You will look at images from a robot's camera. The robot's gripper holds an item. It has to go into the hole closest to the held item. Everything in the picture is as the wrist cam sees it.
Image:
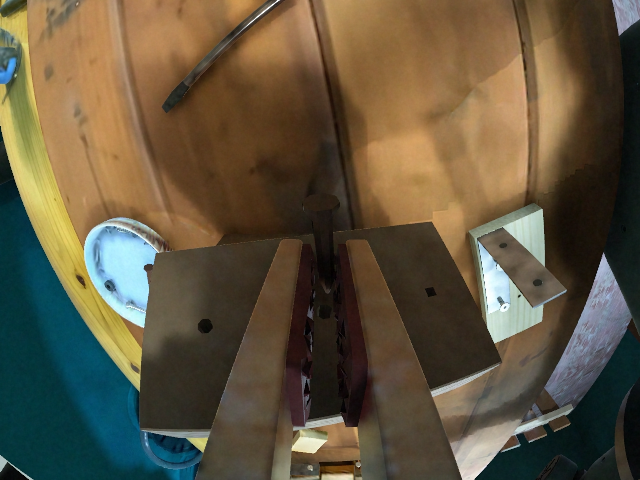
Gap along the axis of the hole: 12 mm
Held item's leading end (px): [327, 292]
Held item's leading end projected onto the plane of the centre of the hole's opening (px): [324, 311]
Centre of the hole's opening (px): [324, 311]
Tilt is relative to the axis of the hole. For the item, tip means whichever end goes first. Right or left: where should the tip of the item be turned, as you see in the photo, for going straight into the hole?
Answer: left
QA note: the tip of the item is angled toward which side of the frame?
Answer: Right
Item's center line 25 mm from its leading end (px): [321, 212]
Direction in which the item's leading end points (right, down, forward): [0.07, 0.81, 0.58]
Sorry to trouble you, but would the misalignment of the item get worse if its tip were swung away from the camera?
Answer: No
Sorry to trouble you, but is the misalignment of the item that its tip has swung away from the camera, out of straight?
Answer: No
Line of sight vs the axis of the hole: 26.9°
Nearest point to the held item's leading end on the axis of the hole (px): [327, 292]
